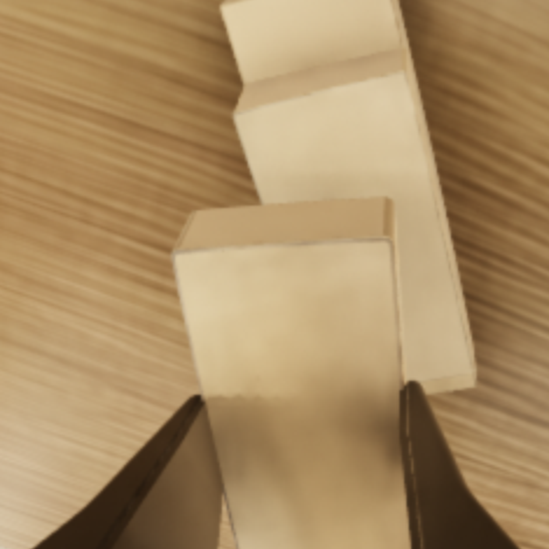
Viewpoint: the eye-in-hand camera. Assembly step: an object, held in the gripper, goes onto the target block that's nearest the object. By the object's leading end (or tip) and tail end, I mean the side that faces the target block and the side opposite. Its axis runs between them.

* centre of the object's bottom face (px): (313, 380)
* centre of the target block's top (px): (361, 251)
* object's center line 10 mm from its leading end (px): (307, 416)
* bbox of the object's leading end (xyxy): [189, 194, 415, 524]
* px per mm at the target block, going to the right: 5.7
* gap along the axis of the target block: 25.1 mm
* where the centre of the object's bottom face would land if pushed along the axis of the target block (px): (324, 296)
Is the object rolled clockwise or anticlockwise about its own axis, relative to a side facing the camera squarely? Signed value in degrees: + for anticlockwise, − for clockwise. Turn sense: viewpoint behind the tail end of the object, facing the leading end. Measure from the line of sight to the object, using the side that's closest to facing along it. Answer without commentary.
14
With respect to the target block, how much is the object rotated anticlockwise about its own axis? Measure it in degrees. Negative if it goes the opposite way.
-9
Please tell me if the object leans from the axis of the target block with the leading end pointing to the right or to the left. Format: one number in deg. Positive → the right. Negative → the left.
0
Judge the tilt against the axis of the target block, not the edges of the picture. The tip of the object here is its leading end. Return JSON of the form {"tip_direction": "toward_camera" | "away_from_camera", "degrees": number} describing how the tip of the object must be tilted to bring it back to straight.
{"tip_direction": "toward_camera", "degrees": 5}
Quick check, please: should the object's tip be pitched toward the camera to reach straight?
Yes
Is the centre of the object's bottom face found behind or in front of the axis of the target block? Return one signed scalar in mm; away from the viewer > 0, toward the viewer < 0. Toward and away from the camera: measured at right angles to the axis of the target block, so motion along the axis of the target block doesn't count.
10.1
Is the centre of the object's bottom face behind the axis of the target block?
yes
